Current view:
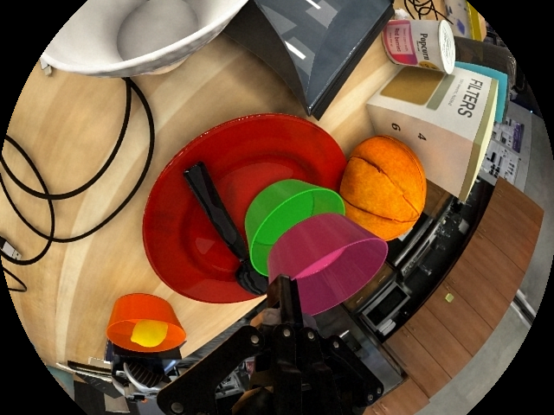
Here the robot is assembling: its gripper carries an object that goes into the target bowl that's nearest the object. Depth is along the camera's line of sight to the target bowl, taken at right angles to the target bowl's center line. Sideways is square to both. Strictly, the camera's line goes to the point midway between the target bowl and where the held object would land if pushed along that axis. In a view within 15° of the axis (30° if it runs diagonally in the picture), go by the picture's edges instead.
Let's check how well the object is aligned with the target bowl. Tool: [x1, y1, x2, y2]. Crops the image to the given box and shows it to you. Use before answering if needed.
[200, 150, 350, 300]
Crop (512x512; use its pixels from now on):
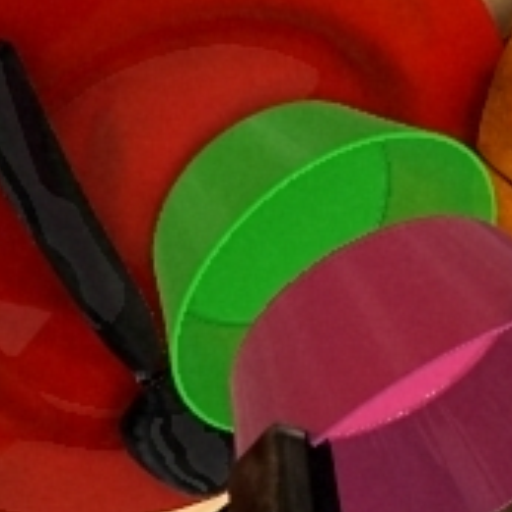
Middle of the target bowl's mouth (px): [351, 303]
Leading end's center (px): [381, 338]
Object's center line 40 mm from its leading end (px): [445, 442]
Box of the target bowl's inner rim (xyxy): [178, 137, 489, 430]
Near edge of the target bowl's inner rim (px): [262, 203]
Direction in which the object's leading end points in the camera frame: [-0.32, -0.58, 0.75]
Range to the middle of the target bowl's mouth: 20.7 cm
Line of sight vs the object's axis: 57.2 degrees
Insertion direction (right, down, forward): [-0.47, -0.51, 0.72]
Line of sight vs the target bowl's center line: 55.7 degrees
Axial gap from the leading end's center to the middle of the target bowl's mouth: 15.8 mm
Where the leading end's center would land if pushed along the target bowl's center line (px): [353, 306]

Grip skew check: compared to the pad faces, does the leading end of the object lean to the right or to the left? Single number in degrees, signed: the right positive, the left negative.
-16.2

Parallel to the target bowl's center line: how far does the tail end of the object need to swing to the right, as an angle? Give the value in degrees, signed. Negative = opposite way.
8.6

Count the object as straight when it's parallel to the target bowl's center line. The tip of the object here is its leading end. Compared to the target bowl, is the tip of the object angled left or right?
Right.
